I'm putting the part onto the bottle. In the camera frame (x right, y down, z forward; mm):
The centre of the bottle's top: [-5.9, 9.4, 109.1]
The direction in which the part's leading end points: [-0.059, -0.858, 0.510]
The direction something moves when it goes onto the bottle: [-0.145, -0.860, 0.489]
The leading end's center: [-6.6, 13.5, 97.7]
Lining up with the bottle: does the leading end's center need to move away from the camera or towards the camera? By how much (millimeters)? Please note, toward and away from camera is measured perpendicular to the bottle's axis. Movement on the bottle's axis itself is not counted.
Away, 7.9 mm

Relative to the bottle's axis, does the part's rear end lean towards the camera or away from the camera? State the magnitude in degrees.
Towards, 1°

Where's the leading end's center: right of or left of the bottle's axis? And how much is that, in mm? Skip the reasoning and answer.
Left, 2.0 mm

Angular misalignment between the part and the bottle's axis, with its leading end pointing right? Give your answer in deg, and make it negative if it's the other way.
5
